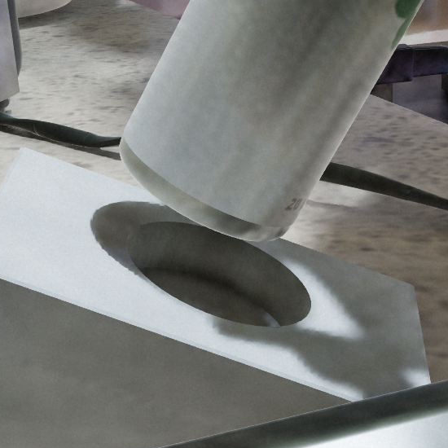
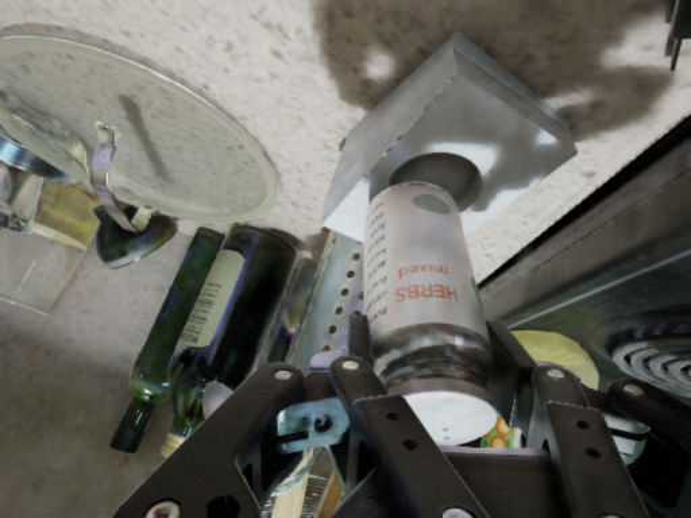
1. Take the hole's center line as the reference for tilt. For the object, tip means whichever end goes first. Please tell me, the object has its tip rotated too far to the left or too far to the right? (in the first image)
Too far to the left.
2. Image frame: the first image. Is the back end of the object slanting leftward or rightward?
It slants rightward.
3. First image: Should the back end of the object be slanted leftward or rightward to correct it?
It should be slanted leftward.
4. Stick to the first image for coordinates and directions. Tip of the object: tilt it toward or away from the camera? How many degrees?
Away, 5°
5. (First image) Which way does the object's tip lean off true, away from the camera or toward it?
Toward
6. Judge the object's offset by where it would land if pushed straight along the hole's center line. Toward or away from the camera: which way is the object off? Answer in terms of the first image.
Away from the camera
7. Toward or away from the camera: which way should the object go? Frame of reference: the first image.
Toward the camera
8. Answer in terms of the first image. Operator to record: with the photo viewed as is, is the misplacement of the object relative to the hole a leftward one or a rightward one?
Leftward
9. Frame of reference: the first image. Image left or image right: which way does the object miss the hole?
Image left
